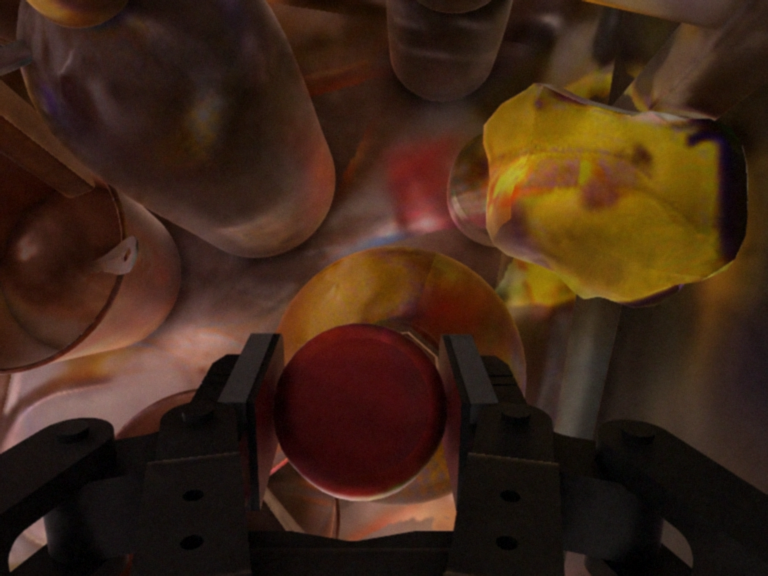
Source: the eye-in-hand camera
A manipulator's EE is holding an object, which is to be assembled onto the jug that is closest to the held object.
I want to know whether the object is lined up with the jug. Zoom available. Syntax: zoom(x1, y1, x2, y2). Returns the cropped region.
zoom(250, 220, 540, 510)
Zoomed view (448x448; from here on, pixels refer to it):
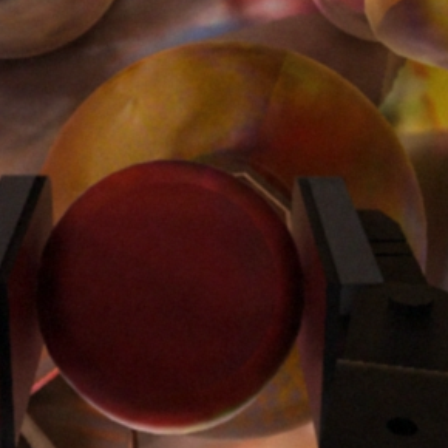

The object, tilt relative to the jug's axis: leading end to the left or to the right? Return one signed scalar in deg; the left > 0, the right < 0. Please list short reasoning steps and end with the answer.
Leading end at [171, 309]
20 mm back along its center line: [171, 287]
If it were straight, that would be at [162, 324]
The difference has a component of 9.3 px to the right
At about 7.6 px/mm, that's 9.3 / 7.6 = 1.2 mm
Its tail end leans asin(1.2 / 20) = 3° that way, so its leading end points to the left
Answer: 3

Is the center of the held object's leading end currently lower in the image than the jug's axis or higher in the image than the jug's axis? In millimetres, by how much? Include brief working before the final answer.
Leading end at [171, 309], jug at [220, 247]
Gap along the axis ≈ 25.6 mm
Pushed straight on, it lands at [180, 295]
Its miss has a component of 48.2 px toward the bottom of the picture
Scale that way ≈ 5.82 px/mm
Offset = 48.2 / 5.82 = 8.3 mm
Answer: lower, 8.3 mm

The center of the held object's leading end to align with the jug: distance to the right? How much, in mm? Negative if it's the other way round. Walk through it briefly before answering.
Leading end at [171, 309], jug at [220, 247]
Gap along the axis ≈ 25.6 mm
Pushed straight on, it lands at [180, 295]
Its miss has a component of 39.4 px to the left
Scale that way ≈ 5.76 px/mm
Offset = 39.4 / 5.76 = 6.8 mm
Answer: 6.8

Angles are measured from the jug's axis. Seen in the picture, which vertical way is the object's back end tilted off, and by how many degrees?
Up, 14°

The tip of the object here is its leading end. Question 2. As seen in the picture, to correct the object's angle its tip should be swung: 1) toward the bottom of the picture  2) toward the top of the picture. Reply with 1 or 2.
2

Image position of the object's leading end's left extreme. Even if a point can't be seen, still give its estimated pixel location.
[51, 308]
